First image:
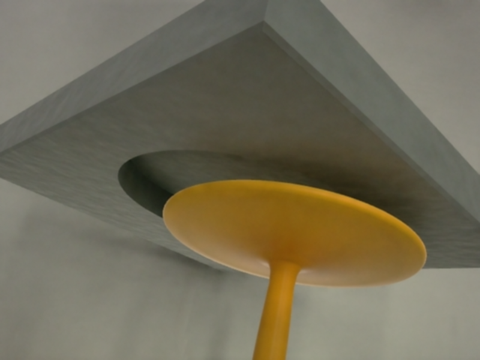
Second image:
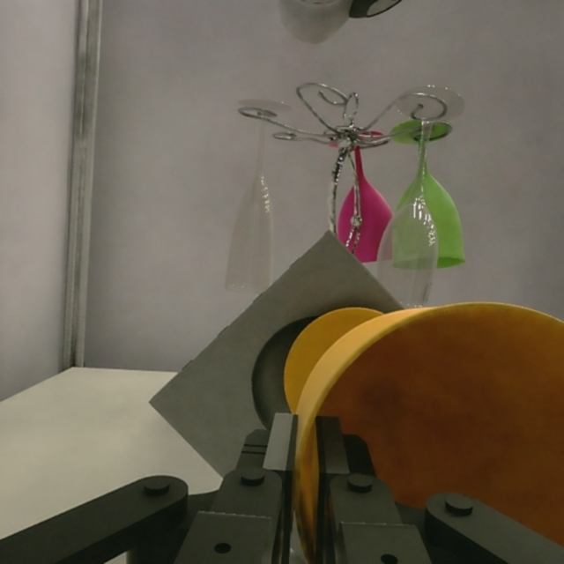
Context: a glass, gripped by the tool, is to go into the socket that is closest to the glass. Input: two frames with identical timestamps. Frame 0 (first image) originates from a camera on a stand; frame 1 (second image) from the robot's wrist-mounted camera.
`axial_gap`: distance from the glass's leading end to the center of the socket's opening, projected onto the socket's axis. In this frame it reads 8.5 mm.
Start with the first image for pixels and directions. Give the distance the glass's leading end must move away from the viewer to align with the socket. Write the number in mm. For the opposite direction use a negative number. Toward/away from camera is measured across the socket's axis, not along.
5.7
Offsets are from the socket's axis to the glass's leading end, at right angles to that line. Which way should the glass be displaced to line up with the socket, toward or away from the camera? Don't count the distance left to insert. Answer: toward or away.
away
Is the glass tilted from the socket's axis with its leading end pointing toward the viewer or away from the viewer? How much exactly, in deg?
3 degrees away
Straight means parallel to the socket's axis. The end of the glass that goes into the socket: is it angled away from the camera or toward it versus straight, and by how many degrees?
Away from the camera, 3°
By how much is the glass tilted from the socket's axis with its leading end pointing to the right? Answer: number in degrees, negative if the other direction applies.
0
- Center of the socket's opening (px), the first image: x=237, y=208
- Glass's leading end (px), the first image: x=289, y=239
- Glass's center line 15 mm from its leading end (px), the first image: x=280, y=289
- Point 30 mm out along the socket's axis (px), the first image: x=217, y=303
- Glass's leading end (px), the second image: x=354, y=378
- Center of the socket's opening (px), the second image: x=320, y=385
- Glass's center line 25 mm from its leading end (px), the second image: x=363, y=386
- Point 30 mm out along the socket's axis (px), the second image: x=327, y=398
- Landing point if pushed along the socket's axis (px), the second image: x=352, y=375
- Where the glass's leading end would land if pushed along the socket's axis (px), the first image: x=293, y=213
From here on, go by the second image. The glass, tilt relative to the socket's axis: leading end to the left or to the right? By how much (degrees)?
0 degrees
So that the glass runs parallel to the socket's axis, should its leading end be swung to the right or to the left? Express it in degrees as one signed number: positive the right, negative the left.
0
